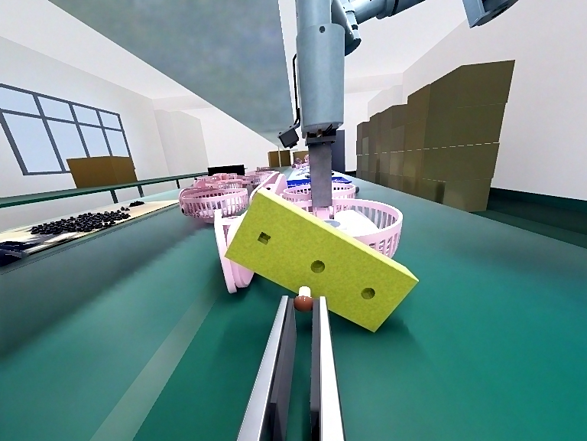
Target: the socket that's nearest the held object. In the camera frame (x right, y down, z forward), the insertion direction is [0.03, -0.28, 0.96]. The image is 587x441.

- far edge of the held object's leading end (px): [305, 294]

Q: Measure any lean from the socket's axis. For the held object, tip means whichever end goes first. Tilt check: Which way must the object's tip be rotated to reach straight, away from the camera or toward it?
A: The tip must be rotated 13° away from the camera.

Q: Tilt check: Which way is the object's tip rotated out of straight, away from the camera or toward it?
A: The tip is rotated 13° toward the camera.

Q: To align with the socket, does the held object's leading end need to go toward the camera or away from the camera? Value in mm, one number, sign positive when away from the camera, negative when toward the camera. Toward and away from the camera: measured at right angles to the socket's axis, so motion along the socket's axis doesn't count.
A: -1.6
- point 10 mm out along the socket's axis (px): [319, 274]
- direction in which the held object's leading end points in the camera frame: [0.10, -0.50, 0.86]
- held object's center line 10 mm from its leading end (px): [304, 304]
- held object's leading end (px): [304, 290]
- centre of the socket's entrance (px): [317, 266]
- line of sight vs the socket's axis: 30°

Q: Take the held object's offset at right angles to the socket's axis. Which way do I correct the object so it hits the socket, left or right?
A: right
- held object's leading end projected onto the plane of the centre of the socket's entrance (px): [304, 270]
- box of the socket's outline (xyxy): [310, 260, 324, 273]
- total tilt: 14°
